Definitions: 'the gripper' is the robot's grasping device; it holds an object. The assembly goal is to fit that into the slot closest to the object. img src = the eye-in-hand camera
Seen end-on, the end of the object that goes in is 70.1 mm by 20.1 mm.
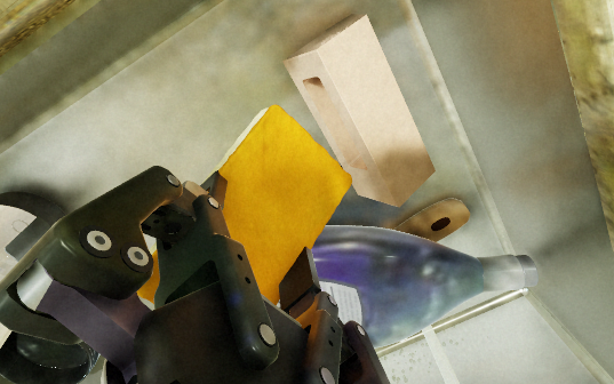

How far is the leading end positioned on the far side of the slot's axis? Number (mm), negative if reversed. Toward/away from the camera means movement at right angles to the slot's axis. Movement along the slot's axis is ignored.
-11.1

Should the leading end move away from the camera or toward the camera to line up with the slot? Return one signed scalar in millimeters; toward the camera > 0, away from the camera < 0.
-11.1

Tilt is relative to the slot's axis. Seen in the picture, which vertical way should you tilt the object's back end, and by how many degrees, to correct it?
Up, 14°

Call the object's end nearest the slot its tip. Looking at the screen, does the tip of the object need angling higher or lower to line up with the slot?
Lower

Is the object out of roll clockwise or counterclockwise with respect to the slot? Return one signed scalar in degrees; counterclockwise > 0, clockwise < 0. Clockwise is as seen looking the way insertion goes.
5

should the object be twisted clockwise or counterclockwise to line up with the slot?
clockwise

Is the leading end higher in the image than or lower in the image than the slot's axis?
Higher

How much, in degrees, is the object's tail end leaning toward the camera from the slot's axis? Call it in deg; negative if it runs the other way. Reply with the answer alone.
2

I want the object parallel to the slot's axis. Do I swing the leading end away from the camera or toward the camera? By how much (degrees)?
Toward, 2 degrees
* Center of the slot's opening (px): (335, 125)
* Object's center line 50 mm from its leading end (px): (263, 210)
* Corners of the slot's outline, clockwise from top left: (300, 79), (318, 76), (368, 170), (349, 166)
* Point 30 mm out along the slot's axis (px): (302, 153)
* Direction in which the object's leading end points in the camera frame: [0.55, -0.77, 0.33]
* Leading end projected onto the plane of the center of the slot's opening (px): (340, 119)
